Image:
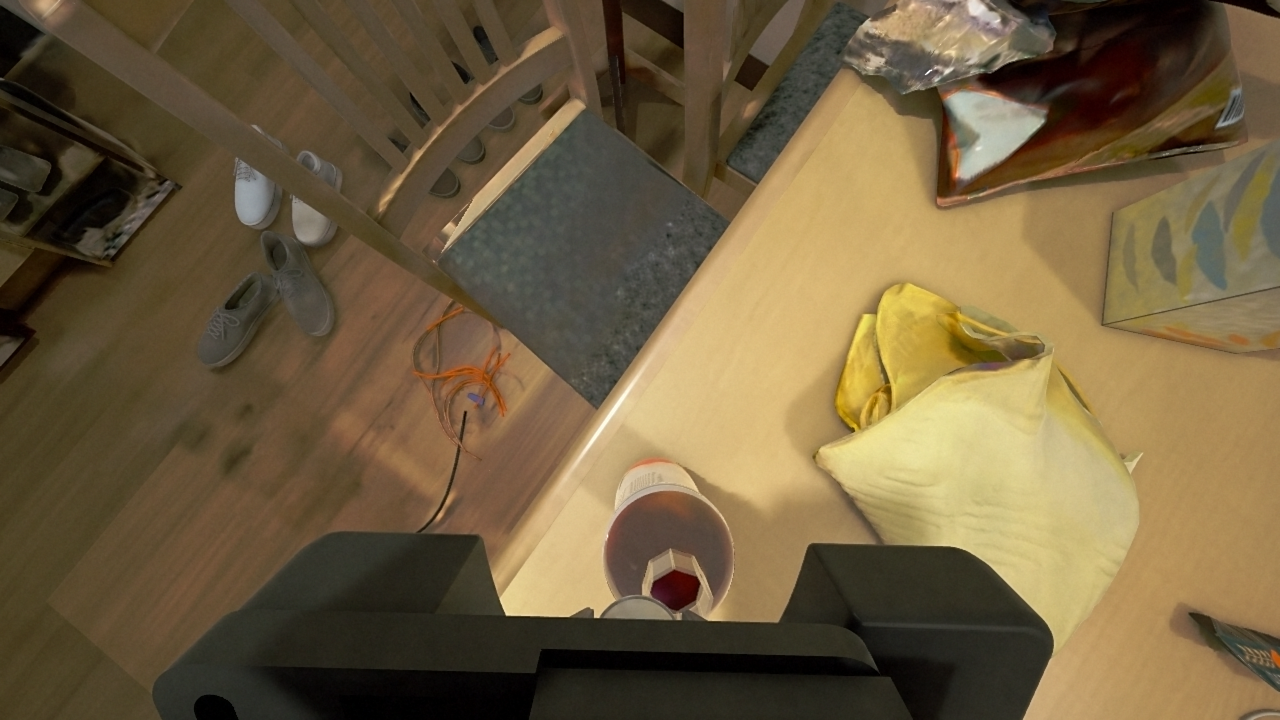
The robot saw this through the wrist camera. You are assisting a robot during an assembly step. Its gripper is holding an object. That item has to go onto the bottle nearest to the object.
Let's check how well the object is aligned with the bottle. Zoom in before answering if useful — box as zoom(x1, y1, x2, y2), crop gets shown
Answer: zoom(490, 450, 760, 720)
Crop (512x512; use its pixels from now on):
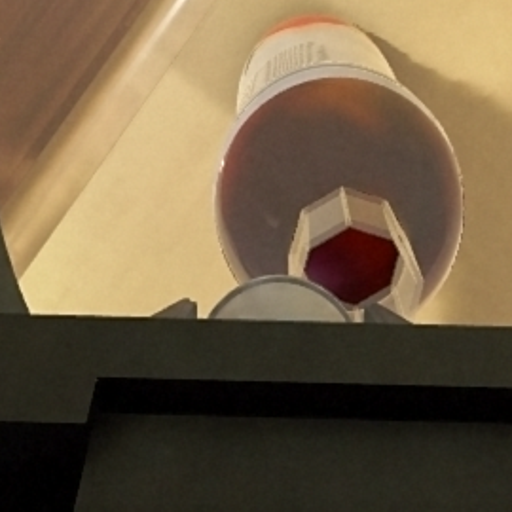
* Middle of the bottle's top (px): (356, 289)
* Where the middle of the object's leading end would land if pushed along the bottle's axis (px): (279, 354)
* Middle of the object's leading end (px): (279, 370)
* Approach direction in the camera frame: [0.01, 0.13, 0.99]
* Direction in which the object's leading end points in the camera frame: [0.00, 0.25, 0.97]
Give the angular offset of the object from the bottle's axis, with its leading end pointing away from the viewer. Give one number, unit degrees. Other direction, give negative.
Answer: 7.0
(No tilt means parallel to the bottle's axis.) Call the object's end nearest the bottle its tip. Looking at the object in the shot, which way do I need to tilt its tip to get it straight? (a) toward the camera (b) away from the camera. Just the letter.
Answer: a
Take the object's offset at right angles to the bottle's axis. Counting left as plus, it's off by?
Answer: 16 mm
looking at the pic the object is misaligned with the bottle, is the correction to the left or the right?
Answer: to the right
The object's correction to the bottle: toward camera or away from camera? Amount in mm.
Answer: Toward camera, 10 mm.
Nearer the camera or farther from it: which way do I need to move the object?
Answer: Nearer the camera.
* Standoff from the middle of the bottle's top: 6 mm
